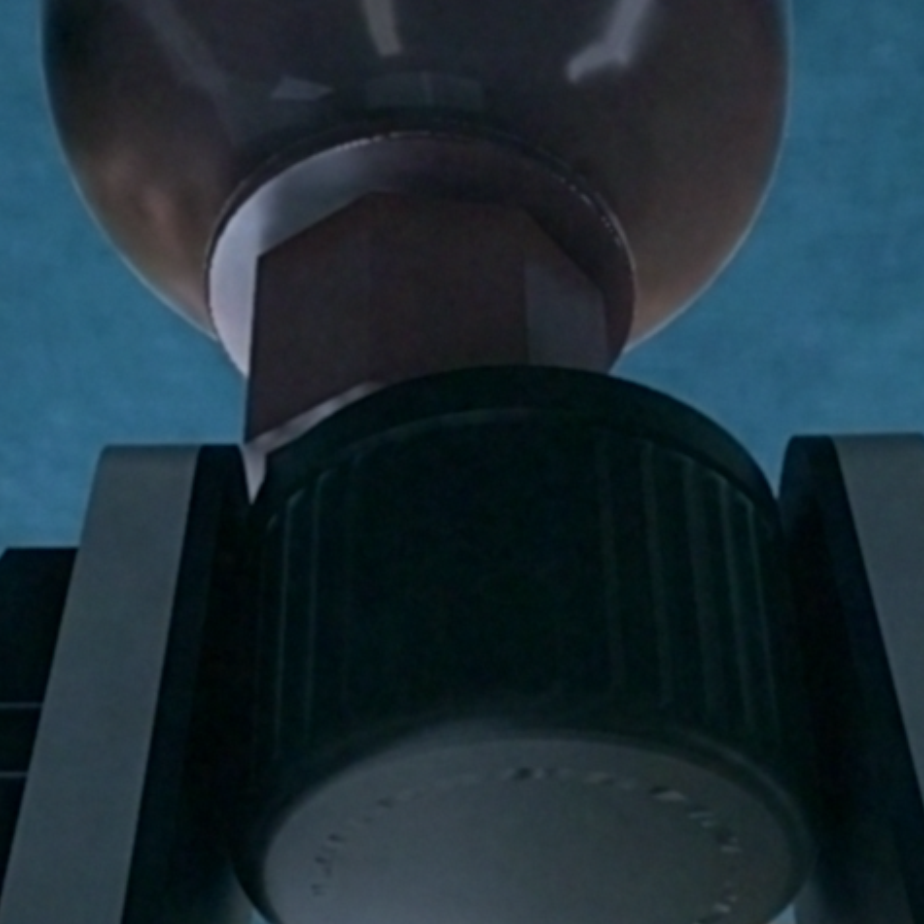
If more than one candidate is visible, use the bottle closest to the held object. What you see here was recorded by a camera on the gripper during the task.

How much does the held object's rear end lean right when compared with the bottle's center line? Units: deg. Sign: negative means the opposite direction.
1
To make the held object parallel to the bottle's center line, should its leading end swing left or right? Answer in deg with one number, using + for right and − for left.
1
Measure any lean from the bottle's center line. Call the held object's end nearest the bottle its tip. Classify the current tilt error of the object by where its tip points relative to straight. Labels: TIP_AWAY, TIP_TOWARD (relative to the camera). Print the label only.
TIP_AWAY
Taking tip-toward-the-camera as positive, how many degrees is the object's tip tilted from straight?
-3 degrees
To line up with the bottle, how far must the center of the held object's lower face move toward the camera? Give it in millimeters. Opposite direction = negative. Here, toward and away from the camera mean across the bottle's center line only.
-11
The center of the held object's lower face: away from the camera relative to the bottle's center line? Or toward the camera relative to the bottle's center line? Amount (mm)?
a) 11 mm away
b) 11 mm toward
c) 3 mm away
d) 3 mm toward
b
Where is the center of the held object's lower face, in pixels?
(515, 561)
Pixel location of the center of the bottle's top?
(424, 510)
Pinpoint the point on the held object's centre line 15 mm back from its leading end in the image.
(525, 797)
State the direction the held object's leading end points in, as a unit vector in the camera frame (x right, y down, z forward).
[-0.04, -0.80, 0.59]
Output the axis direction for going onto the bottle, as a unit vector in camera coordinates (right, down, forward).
[-0.03, -0.83, 0.56]
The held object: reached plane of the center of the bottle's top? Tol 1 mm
No
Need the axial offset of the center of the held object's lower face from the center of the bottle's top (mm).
12 mm
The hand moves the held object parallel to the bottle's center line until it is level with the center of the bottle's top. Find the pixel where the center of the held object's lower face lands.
(511, 395)
